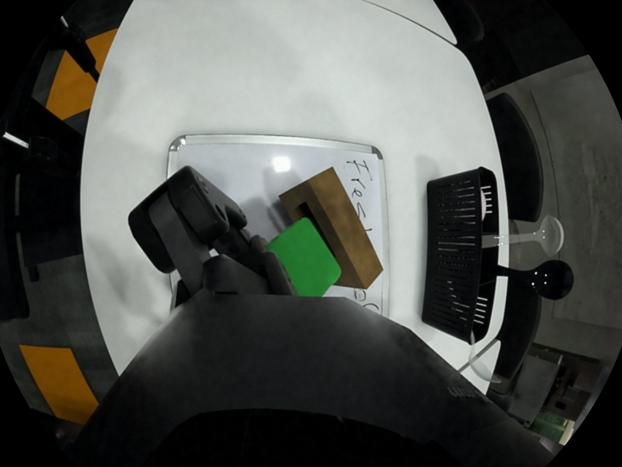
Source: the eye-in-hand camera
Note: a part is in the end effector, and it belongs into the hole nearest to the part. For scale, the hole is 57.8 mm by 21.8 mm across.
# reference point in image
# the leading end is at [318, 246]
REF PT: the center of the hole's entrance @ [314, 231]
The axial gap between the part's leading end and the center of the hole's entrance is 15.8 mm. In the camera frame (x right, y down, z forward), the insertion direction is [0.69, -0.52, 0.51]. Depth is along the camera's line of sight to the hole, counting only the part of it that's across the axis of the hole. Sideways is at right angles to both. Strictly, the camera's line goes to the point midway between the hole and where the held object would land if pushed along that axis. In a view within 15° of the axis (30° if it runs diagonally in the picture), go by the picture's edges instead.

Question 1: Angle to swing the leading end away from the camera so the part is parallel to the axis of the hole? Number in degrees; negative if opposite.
-4
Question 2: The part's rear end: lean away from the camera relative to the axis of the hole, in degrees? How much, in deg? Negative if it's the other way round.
-4
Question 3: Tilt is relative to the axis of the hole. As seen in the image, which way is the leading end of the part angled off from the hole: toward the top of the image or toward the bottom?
top
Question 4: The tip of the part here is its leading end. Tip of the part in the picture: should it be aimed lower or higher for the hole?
lower
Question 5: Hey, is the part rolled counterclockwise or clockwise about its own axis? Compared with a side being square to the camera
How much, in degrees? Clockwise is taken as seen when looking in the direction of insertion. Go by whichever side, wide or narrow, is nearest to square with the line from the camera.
clockwise, 16°
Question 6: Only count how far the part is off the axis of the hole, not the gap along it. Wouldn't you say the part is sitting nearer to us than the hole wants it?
Yes
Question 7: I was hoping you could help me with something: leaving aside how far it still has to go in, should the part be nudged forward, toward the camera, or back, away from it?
back
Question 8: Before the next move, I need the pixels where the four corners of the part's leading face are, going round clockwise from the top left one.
[295, 223], [308, 216], [342, 270], [327, 272]
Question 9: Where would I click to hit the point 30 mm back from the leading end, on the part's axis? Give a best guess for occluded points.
[293, 268]
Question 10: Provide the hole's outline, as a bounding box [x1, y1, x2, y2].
[293, 201, 336, 257]
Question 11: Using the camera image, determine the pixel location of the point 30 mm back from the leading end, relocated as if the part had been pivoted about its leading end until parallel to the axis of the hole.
[292, 268]
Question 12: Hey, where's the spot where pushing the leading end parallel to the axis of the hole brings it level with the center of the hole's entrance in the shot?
[331, 236]
